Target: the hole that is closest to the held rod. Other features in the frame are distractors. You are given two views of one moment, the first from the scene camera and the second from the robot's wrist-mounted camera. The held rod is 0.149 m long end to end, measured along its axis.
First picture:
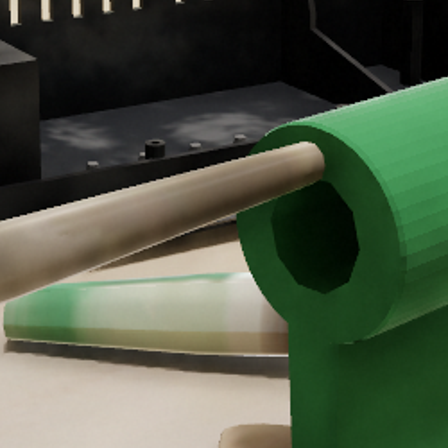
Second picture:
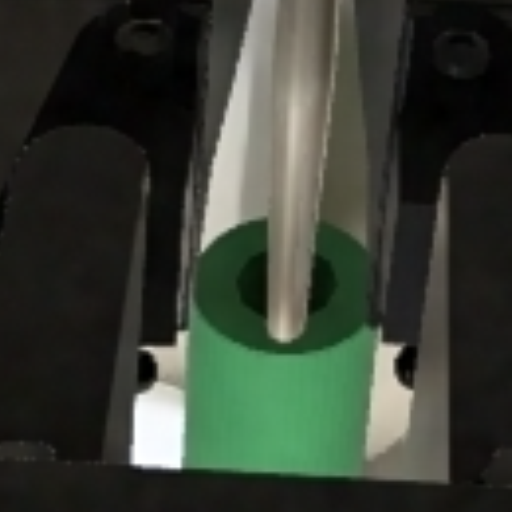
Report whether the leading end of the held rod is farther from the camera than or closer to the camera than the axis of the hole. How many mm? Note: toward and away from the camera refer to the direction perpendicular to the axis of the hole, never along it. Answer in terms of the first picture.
closer, 3.2 mm
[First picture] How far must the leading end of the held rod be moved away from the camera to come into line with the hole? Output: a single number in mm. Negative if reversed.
3.2
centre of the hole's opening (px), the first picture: (314, 234)
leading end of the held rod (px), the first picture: (309, 162)
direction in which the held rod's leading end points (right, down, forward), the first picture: [0.74, -0.17, 0.65]
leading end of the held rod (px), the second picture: (285, 327)
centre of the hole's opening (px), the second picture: (286, 282)
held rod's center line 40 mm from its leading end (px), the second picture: (305, 39)
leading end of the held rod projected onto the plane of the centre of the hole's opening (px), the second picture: (285, 330)
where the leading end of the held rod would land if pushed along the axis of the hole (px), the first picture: (313, 161)
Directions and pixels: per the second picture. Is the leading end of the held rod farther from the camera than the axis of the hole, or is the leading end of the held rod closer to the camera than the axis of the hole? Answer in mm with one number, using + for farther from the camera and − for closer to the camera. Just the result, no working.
-7.3
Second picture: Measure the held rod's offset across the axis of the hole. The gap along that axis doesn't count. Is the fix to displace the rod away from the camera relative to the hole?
Yes
